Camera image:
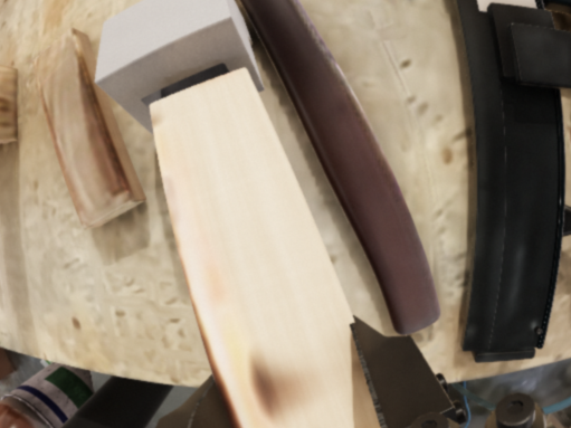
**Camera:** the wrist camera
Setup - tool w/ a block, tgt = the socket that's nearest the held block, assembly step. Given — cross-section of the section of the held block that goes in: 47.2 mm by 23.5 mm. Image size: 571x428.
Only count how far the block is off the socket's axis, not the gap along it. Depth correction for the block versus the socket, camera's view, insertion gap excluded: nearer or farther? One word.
farther
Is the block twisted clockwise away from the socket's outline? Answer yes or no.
Yes
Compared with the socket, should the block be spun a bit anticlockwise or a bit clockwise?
anticlockwise
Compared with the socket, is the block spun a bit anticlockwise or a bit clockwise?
clockwise
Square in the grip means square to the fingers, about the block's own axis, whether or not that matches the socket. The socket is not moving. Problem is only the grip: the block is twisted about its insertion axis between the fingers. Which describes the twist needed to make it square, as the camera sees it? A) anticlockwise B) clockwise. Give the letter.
A
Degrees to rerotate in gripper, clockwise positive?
-9°
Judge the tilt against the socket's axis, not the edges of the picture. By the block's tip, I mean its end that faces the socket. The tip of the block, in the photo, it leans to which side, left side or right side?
left
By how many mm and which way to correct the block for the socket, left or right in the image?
6.0 mm left
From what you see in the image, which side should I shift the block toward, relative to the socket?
The left
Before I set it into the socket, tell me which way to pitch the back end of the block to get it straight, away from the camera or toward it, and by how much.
Away from the camera by 4°
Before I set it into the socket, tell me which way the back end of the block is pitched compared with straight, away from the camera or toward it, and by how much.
Toward the camera by 4°
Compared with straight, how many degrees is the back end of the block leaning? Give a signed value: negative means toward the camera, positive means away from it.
-4°
